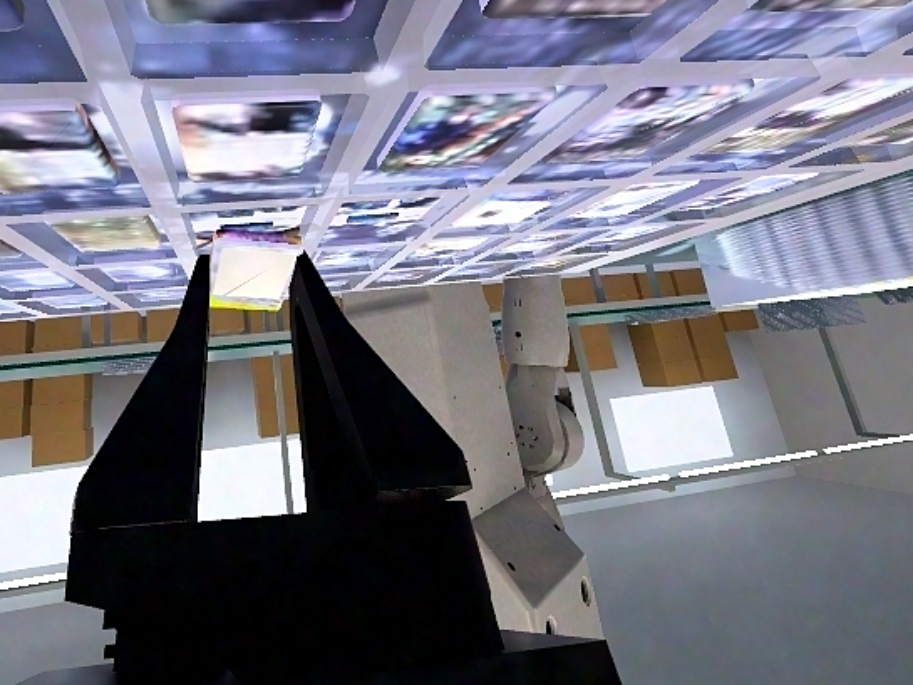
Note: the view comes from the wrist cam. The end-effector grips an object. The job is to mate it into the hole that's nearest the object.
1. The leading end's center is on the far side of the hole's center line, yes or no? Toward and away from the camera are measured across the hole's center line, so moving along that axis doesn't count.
yes
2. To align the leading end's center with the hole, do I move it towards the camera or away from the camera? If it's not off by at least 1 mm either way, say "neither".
towards
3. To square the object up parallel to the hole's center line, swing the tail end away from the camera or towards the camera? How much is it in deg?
27.9° away
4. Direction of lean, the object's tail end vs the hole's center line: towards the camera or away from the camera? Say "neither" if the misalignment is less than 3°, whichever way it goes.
towards
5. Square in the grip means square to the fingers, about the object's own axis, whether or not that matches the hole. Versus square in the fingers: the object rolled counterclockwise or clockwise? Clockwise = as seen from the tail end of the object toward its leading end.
clockwise
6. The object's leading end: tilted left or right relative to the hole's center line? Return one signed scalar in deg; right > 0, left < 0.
+0.1
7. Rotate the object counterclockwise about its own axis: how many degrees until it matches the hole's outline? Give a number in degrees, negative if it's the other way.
+11.6
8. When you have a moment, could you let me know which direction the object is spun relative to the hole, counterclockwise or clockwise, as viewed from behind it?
Clockwise
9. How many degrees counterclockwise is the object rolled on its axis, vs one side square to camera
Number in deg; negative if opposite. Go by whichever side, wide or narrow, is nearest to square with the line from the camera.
-13.8
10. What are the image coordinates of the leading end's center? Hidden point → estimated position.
[249, 266]
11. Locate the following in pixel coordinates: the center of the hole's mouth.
[249, 234]
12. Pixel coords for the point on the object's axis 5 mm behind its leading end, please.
[250, 278]
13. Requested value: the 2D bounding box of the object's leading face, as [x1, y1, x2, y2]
[201, 226, 303, 299]
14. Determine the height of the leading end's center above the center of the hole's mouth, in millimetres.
8.6
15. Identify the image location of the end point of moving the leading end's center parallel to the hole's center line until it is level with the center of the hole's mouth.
[247, 240]
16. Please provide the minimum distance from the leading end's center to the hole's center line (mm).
6.8
